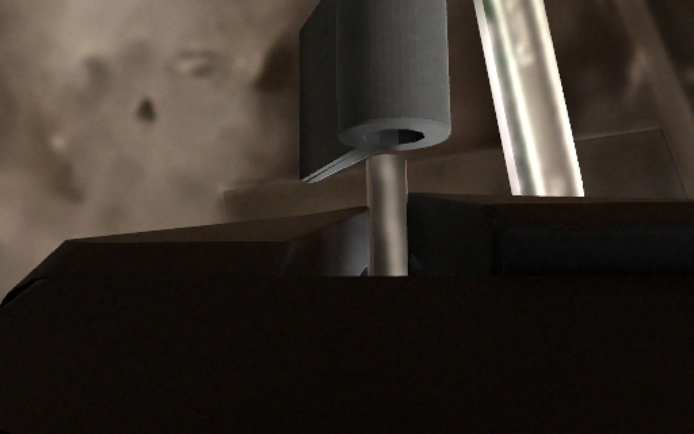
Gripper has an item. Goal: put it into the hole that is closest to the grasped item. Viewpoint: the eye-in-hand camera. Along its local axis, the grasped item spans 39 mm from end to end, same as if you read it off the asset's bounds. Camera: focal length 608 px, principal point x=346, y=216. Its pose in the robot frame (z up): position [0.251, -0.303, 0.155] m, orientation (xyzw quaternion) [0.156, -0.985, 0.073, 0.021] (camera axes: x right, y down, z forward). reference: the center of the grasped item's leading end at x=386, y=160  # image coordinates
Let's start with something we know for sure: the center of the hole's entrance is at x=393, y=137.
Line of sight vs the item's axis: 72°
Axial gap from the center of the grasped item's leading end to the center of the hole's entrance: 2.3 mm
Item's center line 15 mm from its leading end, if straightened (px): x=387, y=235
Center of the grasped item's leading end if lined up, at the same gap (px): x=393, y=149
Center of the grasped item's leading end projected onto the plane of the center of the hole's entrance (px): x=385, y=148
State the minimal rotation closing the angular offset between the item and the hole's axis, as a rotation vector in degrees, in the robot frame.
[-4, -1, 0]
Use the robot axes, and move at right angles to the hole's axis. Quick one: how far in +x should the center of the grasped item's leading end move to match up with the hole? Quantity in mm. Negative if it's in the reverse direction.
-0.3
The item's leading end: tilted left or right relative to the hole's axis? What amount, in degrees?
1° left
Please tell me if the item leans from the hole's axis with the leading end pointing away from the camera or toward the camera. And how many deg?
5° away
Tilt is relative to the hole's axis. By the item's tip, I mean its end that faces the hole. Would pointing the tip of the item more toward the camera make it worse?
No
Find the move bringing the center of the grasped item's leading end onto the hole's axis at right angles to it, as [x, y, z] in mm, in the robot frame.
[-0.3, -0.1, 8.7]
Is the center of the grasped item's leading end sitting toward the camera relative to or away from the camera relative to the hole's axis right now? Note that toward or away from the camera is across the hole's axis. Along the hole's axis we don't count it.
Away
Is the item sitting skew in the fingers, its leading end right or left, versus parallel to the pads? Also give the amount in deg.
1° left
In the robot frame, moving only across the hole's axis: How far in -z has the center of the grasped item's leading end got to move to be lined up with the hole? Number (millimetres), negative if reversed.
-8.7
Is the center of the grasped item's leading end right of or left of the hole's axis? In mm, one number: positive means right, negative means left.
-1.5
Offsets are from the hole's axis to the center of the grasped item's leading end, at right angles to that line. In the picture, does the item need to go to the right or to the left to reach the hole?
It needs to go to the right.
